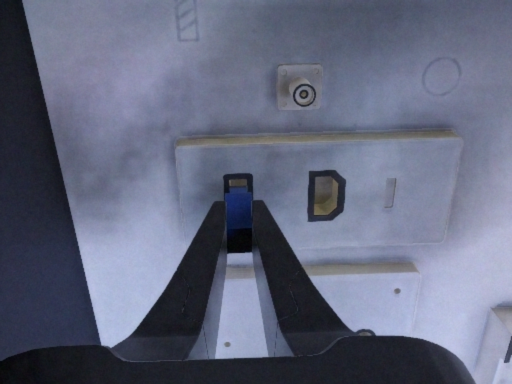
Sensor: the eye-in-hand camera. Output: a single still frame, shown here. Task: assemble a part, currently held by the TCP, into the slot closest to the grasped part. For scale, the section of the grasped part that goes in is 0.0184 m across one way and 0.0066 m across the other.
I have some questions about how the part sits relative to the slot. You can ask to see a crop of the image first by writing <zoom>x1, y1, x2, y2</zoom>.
<zoom>150, 110, 290, 250</zoom>
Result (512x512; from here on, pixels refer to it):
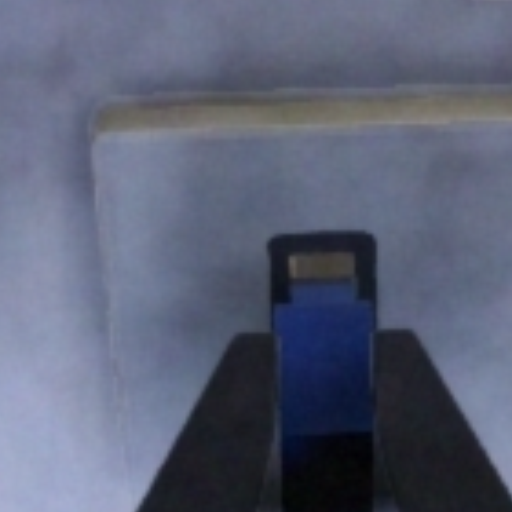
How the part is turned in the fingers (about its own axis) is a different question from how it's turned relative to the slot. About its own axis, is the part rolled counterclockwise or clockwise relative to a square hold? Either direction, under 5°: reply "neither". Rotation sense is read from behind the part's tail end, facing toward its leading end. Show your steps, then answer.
Across its leading end, its midline runs from [296, 356] to [357, 353]
Square in the fingers, that would run from [296, 355] to [357, 353]
So it's rolled about 2° counterclockwise
Answer: neither
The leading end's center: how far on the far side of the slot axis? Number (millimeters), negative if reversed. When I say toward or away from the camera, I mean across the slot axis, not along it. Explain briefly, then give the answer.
Leading end at [326, 354], slot at [325, 330]
Gap along the axis ≈ 11.9 mm
Pushed straight in, it lands at [327, 308]
Its miss has a component of 22.2 px toward the camera
Scale that way ≈ 7.84 px/mm
Offset = 22.2 / 7.84 = 2.8 mm
Answer: -2.8
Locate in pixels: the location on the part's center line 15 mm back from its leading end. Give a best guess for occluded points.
[328, 422]
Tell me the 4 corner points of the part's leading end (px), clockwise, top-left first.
[291, 278], [353, 275], [360, 427], [301, 430]
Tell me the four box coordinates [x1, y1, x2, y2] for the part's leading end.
[291, 275, 360, 430]
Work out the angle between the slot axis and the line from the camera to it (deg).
26
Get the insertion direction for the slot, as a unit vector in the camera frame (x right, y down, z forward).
[-0.03, -0.41, 0.91]
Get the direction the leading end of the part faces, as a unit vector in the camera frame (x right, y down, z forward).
[-0.05, -0.42, 0.91]
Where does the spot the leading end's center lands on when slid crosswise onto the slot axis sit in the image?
[324, 377]
